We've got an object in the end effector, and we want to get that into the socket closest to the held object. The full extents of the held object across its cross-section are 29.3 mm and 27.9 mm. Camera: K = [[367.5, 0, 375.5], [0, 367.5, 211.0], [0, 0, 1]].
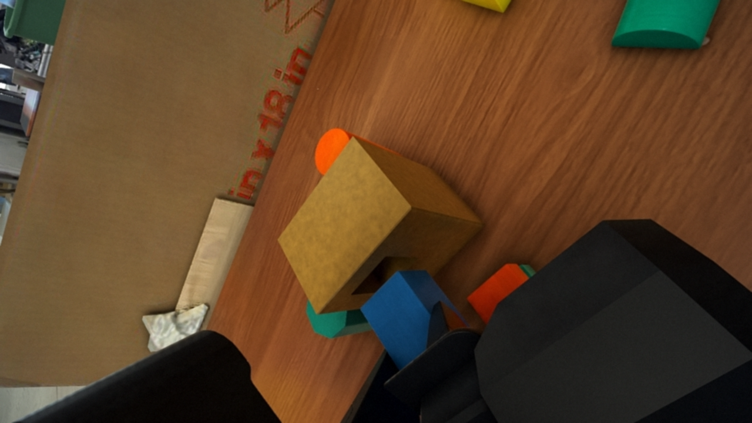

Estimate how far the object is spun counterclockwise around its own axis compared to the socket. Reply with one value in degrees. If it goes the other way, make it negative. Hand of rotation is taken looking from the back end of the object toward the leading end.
-3
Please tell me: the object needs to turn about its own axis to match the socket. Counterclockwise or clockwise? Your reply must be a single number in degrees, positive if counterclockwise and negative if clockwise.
3
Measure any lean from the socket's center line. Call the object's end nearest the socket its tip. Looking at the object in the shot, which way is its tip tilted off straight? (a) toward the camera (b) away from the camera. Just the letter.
a
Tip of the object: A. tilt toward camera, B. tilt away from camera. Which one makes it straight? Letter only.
B
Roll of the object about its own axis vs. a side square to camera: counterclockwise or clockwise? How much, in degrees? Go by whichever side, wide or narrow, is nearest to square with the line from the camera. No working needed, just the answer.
27° counterclockwise
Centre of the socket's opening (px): (385, 275)
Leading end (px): (393, 287)
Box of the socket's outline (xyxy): [350, 256, 419, 295]
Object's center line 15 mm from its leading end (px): (411, 312)
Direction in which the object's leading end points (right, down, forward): [-0.54, -0.70, 0.46]
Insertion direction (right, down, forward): [-0.52, -0.69, 0.51]
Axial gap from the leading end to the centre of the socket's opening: 8.6 mm
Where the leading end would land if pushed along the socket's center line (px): (384, 274)
